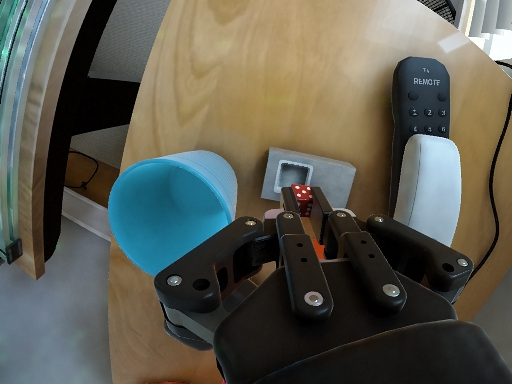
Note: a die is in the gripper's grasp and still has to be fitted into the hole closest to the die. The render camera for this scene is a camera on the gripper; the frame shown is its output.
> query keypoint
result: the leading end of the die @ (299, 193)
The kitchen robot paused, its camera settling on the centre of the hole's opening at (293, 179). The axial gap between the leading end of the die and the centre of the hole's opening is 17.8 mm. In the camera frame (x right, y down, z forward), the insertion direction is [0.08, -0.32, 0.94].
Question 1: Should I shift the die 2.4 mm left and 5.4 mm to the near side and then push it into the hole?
No. Swing the die's tail end 21° to the near side, pivoting on its leading end. Then make that move, and guide it straight in.
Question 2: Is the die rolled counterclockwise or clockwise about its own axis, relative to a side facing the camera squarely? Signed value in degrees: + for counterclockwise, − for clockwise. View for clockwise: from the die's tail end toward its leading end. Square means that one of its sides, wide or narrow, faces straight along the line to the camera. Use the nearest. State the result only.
-22
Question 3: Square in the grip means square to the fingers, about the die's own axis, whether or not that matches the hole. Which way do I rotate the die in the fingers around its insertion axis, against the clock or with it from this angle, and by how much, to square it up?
Against the clock, 7°
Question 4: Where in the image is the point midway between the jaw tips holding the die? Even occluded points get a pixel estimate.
(299, 201)
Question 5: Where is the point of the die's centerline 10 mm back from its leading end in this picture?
(301, 203)
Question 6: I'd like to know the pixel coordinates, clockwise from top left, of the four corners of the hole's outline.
(281, 162), (310, 167), (304, 195), (276, 190)
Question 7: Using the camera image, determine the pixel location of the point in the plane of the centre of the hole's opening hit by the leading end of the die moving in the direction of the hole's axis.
(297, 185)
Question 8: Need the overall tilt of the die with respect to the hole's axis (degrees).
21°
